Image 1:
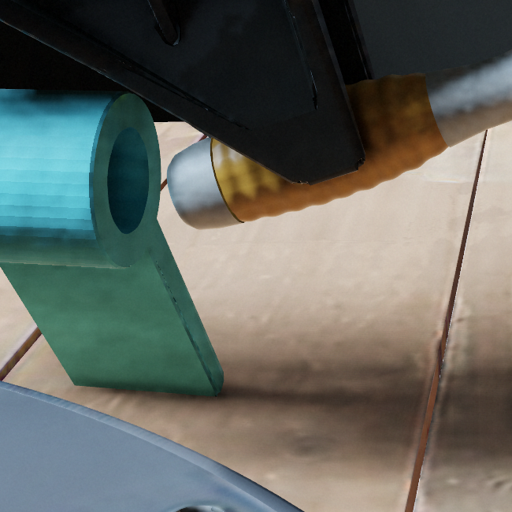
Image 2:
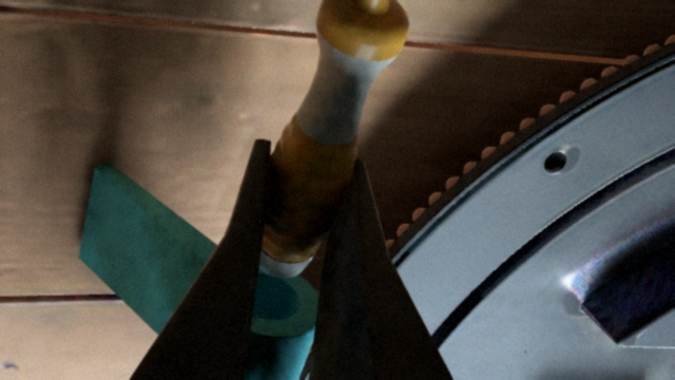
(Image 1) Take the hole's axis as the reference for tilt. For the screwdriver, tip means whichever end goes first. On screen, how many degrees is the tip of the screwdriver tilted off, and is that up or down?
19.2°, down
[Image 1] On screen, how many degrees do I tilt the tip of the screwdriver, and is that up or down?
19.2°, up
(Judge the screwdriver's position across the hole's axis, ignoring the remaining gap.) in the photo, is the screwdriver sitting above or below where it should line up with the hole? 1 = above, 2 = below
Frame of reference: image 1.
2
